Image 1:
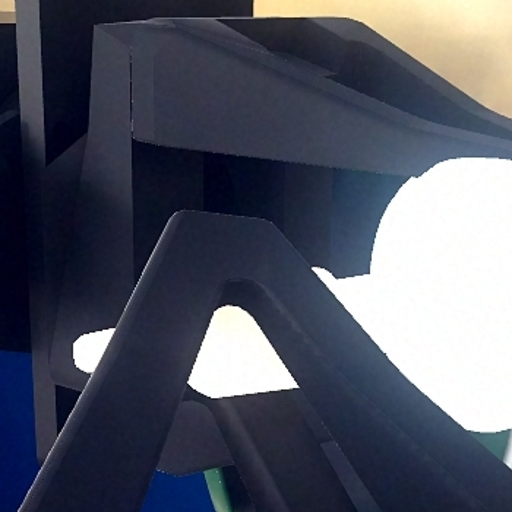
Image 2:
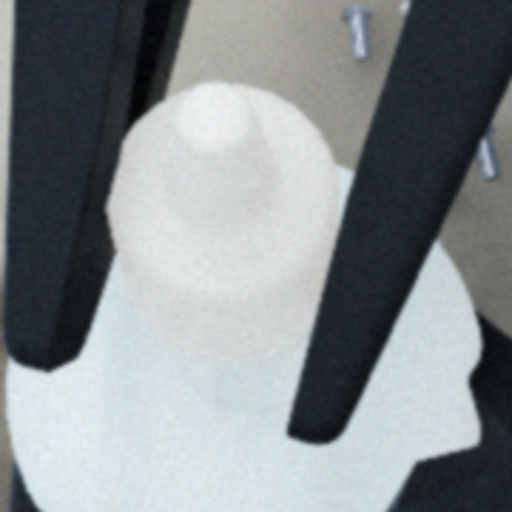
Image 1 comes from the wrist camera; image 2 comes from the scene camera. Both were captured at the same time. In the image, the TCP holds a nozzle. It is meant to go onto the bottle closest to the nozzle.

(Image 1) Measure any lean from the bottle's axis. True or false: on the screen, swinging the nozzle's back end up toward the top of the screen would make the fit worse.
True

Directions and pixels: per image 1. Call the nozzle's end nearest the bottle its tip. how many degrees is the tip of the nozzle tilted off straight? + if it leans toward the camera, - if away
+4°

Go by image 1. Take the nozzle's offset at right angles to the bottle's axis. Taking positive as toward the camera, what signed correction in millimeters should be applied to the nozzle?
-2.4 mm

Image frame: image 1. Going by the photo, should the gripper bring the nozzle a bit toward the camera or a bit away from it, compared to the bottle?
A bit away from the camera, 2.4 mm.

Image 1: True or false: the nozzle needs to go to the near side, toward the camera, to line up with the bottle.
False
